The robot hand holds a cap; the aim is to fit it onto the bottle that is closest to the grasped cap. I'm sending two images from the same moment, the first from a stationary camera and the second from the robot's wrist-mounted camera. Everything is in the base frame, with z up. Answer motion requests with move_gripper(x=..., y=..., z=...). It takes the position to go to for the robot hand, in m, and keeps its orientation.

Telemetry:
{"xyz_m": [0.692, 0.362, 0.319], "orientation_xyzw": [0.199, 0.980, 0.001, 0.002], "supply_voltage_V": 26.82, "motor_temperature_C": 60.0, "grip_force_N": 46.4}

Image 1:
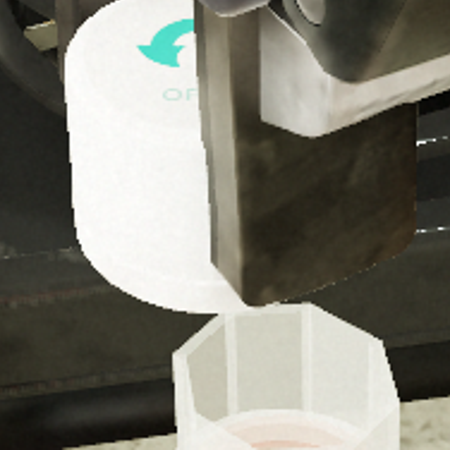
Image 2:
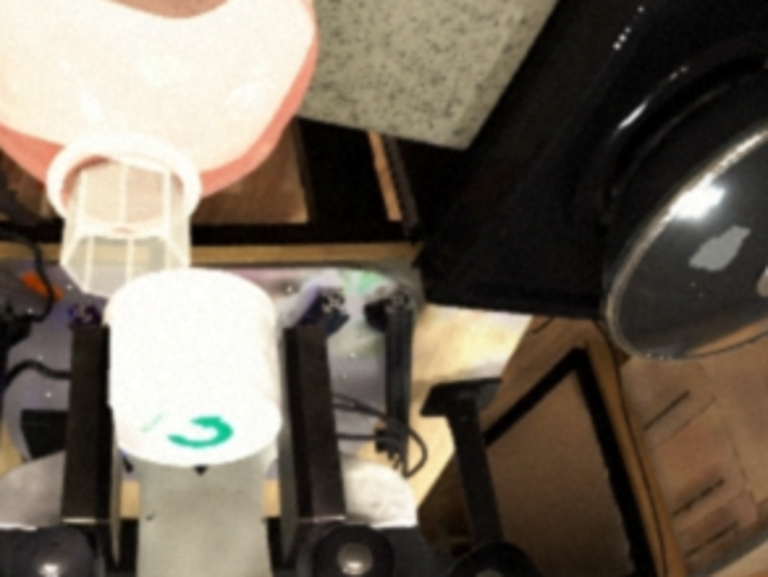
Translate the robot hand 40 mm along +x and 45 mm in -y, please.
move_gripper(x=0.732, y=0.317, z=0.319)

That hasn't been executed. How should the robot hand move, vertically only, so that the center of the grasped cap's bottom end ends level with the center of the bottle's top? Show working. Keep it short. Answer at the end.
Now at [0.692, 0.362, 0.319]
Move by [0.000, 0.000, -0.014]
x: 0.692 + 0.000 = 0.692
y: 0.362 + 0.000 = 0.362
z: 0.319 - 0.014 = 0.305
Answer: move_gripper(x=0.692, y=0.362, z=0.305)
